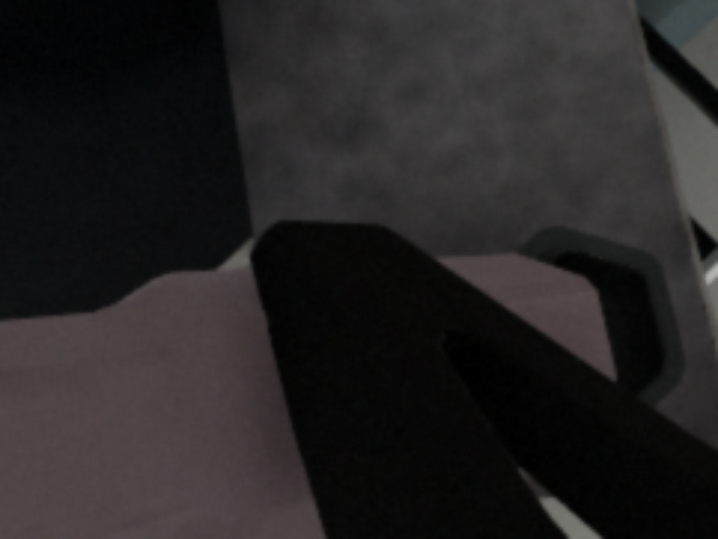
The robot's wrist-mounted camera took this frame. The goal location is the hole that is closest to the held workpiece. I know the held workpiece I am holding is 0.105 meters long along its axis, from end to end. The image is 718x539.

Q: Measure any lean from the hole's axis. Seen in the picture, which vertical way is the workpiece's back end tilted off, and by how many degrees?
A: Down, 4°
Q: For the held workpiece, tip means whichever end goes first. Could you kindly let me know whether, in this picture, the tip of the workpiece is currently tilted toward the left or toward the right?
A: The tip is tilted toward the right.
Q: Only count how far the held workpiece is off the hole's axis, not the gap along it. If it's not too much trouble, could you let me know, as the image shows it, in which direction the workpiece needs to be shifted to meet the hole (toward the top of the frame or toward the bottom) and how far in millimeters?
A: Toward the top of the frame, 1 mm
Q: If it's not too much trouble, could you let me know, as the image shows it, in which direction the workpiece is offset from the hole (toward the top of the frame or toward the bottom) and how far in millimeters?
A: Toward the bottom of the frame, 1 mm
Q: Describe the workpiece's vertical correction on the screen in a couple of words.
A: Move it up
